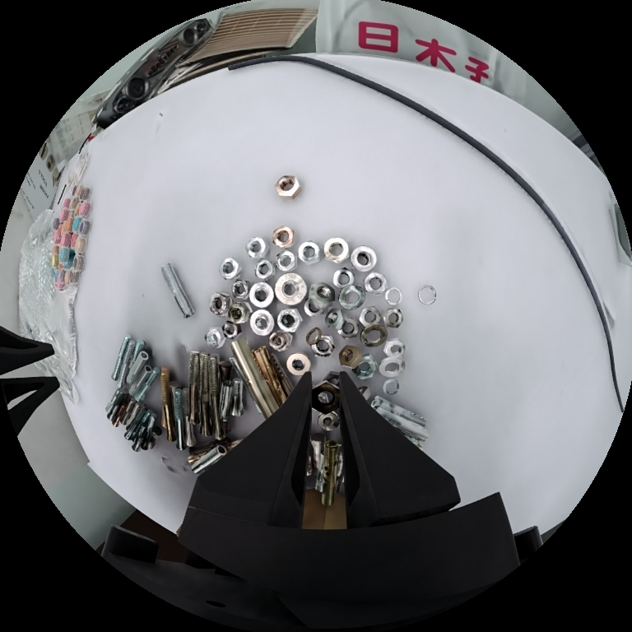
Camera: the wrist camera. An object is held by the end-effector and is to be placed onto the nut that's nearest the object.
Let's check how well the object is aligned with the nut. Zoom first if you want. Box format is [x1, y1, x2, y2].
[270, 330, 370, 430]
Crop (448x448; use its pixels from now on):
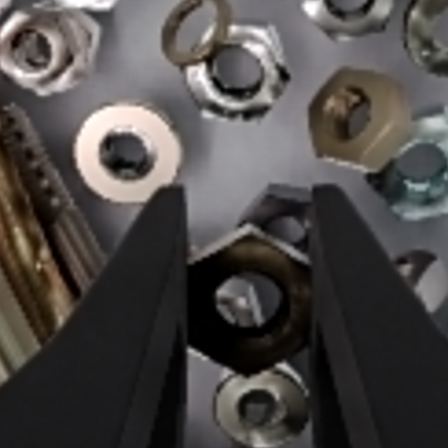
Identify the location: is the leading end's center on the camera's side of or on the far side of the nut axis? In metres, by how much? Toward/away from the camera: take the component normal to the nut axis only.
camera's side, 0.0049 m
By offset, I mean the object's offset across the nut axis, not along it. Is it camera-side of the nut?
Yes.
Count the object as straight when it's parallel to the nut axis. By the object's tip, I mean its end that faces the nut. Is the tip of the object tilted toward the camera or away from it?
away
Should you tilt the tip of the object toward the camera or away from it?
toward
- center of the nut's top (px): x=284, y=239
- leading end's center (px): x=247, y=294
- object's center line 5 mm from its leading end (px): x=248, y=303
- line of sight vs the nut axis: 23.0°
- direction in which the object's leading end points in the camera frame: [0.02, 0.14, 0.99]
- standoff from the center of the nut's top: 0.0296 m
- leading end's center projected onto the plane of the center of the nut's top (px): x=265, y=205
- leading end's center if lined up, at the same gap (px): x=271, y=334
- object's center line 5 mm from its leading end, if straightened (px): x=244, y=313
